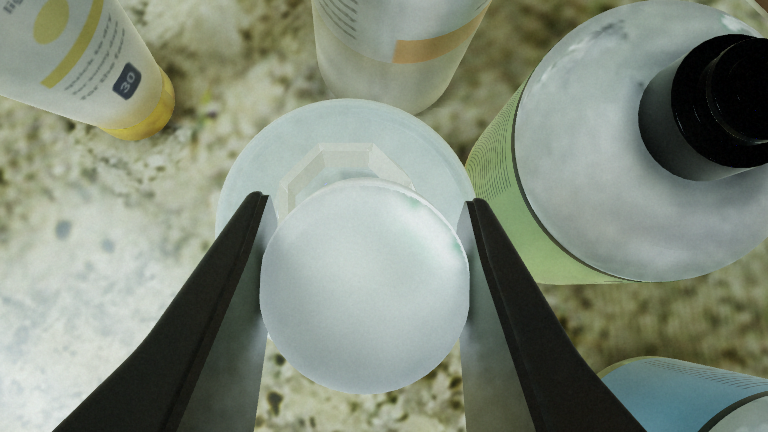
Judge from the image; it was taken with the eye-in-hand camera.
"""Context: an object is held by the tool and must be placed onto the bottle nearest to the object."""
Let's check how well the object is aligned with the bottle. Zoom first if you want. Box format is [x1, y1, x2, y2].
[180, 32, 580, 432]
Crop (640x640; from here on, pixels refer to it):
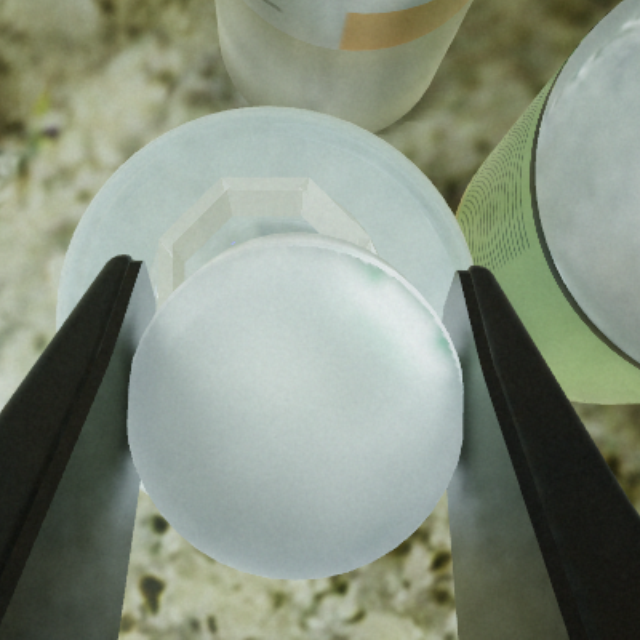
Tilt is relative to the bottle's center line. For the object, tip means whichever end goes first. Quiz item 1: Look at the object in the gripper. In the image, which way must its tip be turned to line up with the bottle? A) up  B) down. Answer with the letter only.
B
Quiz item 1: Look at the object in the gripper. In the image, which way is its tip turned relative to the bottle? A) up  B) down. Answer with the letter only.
A
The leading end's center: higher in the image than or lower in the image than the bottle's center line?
lower
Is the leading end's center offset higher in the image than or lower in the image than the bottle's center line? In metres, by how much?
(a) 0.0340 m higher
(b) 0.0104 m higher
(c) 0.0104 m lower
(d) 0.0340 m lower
c
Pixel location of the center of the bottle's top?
[265, 282]
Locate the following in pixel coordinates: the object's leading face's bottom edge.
[297, 529]
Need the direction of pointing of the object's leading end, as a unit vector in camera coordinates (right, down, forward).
[-0.02, -0.07, 1.00]
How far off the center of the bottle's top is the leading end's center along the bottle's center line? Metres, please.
Can't tell exactly when looking along the axis: about 0.0000 to 0.0100 m. A side view would settle it.
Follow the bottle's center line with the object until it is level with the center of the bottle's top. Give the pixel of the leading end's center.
[296, 383]
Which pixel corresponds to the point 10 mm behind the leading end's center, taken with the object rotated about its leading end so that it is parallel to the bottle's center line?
[299, 379]
